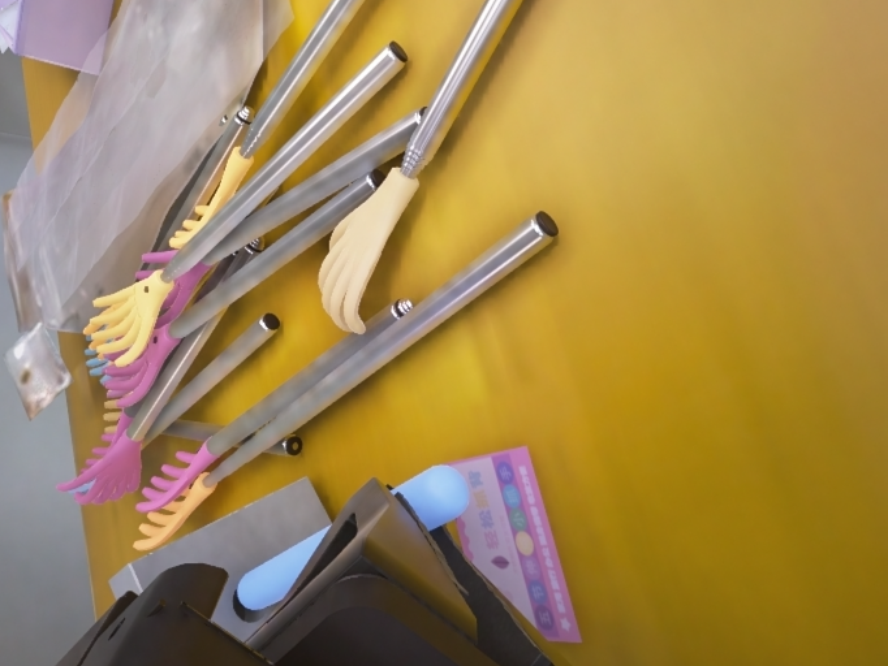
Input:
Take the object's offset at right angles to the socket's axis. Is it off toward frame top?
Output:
Yes
